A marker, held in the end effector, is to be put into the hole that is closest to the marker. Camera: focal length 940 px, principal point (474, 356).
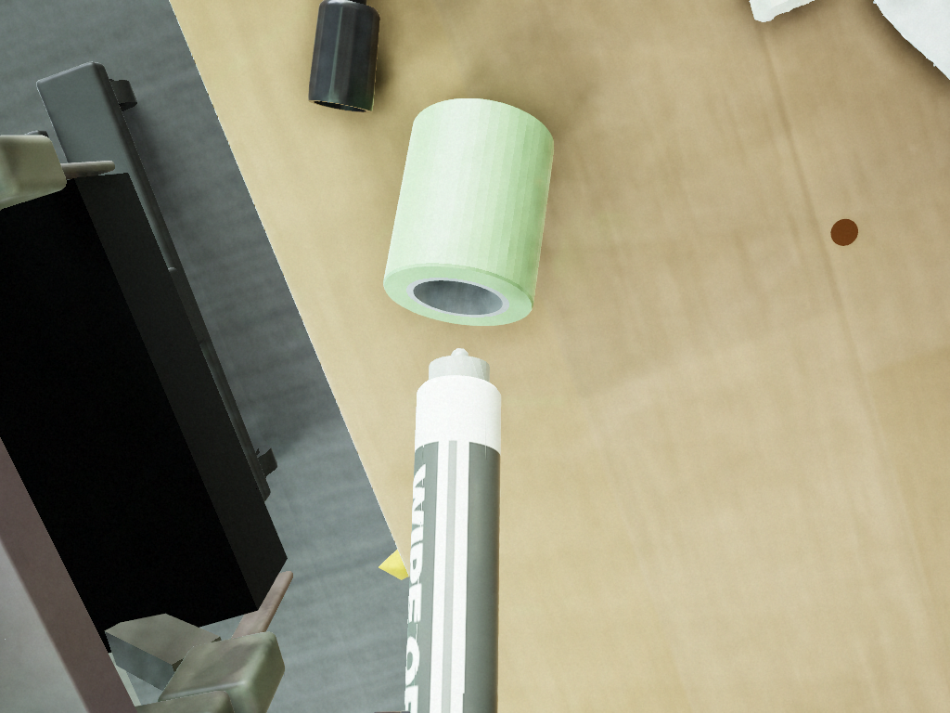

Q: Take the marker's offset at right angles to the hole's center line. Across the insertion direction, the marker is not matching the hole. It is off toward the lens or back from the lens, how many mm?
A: Toward the lens, 5.8 mm.
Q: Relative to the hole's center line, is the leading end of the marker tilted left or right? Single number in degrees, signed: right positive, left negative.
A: -7
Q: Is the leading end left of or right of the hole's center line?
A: Right
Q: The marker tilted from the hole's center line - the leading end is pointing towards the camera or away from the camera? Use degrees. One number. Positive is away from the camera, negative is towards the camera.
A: 6
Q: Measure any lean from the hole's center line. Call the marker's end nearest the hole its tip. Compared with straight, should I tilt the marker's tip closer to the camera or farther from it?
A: Closer to the camera.
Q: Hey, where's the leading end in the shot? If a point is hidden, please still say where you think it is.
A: (460, 348)
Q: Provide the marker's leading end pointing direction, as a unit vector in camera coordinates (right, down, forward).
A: [0.02, -0.92, 0.40]
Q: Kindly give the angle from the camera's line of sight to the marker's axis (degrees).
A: 66 deg
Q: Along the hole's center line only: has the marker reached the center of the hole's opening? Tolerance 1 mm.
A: No
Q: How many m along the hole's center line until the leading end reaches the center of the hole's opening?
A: 0.0138 m
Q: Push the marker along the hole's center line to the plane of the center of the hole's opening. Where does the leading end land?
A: (469, 290)
